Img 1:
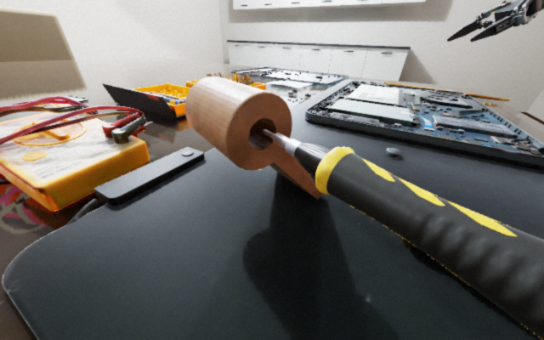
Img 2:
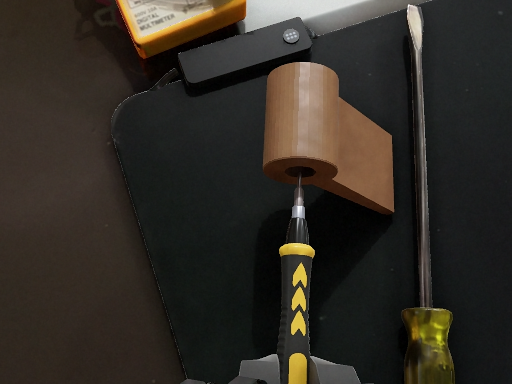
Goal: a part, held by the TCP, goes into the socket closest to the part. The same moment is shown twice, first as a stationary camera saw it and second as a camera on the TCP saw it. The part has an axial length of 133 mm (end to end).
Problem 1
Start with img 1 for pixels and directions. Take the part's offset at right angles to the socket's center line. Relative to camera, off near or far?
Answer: Near

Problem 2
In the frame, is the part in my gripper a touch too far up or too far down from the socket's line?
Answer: up
